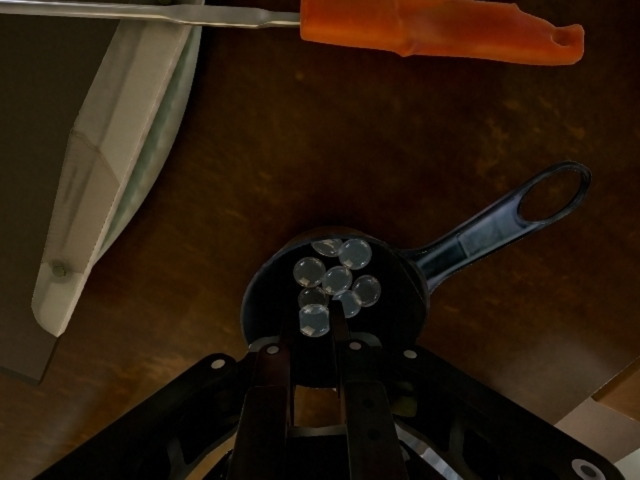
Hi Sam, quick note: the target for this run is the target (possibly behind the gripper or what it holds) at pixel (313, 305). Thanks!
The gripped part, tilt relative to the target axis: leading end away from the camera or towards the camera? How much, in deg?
1 deg away

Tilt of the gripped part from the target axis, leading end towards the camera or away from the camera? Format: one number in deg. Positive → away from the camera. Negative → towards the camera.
1

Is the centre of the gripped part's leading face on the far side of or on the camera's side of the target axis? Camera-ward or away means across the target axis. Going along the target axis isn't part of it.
Camera's side

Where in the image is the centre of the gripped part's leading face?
(314, 316)

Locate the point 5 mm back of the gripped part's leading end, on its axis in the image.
(314, 322)

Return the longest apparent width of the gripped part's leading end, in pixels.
34

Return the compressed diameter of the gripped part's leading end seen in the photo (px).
28

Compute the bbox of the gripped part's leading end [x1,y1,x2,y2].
[297, 302, 331, 330]

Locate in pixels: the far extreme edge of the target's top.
(314, 313)

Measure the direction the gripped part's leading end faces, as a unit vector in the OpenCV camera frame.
[-0.03, -0.36, 0.93]

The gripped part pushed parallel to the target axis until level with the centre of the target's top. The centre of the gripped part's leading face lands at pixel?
(313, 298)
